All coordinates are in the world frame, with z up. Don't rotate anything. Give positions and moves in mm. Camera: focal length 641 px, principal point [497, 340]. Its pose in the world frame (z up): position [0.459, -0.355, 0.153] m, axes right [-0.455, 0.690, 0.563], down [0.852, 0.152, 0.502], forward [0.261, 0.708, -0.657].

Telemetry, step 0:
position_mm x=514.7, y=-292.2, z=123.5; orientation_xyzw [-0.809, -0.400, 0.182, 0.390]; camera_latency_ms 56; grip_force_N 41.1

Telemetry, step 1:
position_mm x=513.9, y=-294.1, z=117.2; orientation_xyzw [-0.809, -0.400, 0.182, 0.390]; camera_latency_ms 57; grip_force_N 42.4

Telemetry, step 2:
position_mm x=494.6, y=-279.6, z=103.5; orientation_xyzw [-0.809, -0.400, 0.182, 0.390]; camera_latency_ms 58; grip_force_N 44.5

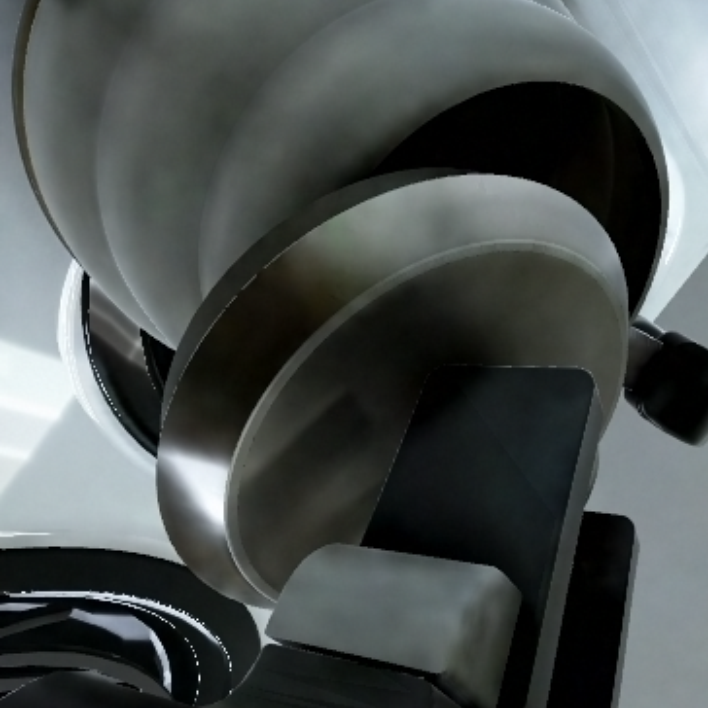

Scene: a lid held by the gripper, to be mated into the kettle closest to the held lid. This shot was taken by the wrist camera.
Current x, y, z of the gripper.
x=494.6, y=-279.6, z=103.5
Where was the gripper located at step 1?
x=513.9, y=-294.1, z=117.2
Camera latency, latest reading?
58 ms
